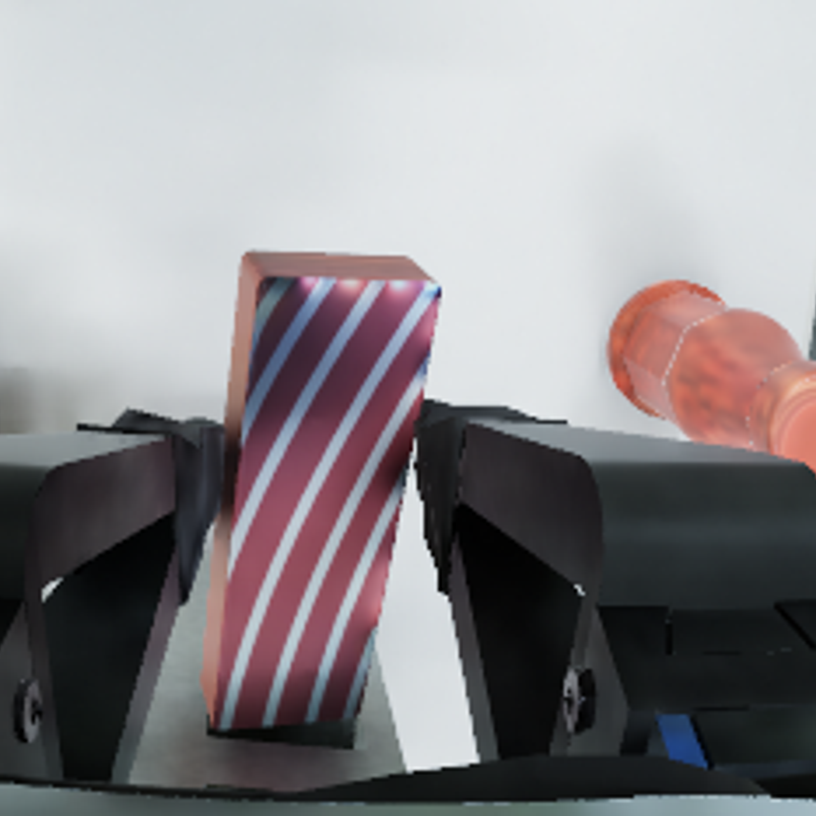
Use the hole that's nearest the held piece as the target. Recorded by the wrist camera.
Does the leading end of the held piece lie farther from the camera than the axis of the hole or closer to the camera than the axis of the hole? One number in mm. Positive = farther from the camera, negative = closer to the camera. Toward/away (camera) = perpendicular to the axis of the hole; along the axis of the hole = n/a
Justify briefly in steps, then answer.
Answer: Leading end at (279, 703), hole at (286, 724)
Gap along the axis ≈ 2.3 mm
Pushed straight in, it lands at (277, 715)
Its miss has a component of 8.0 px farther from the camera
Scale that way ≈ 3.03 px/mm
Offset = 8.0 / 3.03 = 2.6 mm
Answer: 2.6
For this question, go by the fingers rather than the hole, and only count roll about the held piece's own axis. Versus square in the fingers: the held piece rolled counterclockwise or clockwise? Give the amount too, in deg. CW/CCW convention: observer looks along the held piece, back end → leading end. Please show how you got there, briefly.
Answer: Across its leading end, its midline runs from (205, 708) to (350, 697)
Square in the fingers, that would run from (204, 694) to (353, 711)
So it's rolled about 17° counterclockwise
Answer: Counterclockwise, 17°
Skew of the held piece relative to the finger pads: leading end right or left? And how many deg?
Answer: Left, 6°
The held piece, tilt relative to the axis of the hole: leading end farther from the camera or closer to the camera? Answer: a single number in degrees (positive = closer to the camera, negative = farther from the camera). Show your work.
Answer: If it were straight, the held piece would be seen about 60° from end-on
It's seen about 48° from end-on
Its back end leans 60 - 48 = 12° closer to the camera, so its leading end points farther from the camera
Answer: -12
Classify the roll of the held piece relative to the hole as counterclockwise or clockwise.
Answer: Counterclockwise
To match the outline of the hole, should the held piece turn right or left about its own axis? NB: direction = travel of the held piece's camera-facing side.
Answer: Left
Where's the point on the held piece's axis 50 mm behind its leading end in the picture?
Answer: (317, 439)
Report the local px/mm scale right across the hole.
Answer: 6.1
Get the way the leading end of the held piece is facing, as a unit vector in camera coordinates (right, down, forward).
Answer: [-0.12, 0.90, 0.42]
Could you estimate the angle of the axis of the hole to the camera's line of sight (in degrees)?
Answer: 59°
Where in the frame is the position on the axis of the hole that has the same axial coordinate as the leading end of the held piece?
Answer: (288, 712)
